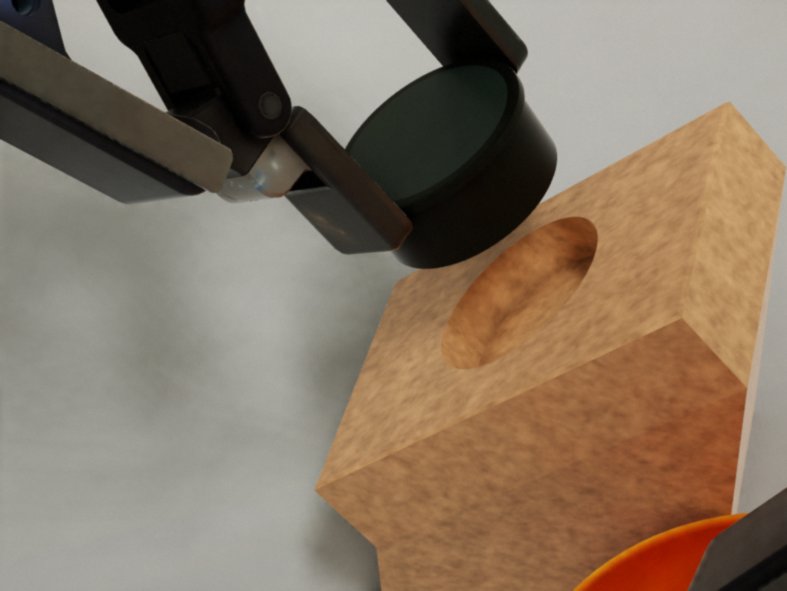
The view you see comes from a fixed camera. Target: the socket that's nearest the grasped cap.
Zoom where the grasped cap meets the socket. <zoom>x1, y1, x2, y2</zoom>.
<zoom>320, 50, 770, 500</zoom>
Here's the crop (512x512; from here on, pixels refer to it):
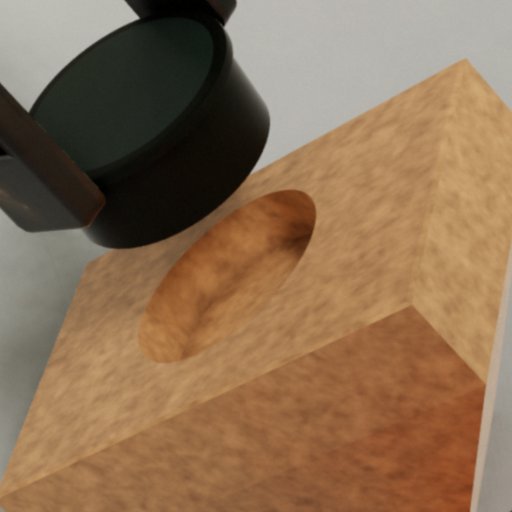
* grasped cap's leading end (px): (172, 166)
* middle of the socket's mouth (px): (225, 274)
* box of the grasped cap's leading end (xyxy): [77, 86, 270, 249]
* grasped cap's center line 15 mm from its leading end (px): (132, 112)
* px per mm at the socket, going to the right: 5.2
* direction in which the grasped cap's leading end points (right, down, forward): [0.53, 0.65, 0.54]
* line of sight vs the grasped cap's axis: 58 degrees
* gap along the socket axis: 18.7 mm
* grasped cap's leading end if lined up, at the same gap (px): (162, 209)
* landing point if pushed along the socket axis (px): (233, 230)

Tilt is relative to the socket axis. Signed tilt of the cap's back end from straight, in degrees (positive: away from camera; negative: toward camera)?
-11°

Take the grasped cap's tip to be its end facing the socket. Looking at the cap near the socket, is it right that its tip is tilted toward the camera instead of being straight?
No

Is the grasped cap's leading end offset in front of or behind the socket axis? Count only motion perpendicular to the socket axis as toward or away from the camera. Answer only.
behind

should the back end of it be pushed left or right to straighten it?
left

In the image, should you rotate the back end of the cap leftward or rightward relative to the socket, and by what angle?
Leftward, 6°

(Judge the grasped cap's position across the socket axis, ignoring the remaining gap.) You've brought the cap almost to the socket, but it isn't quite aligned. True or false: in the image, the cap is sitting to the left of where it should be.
False
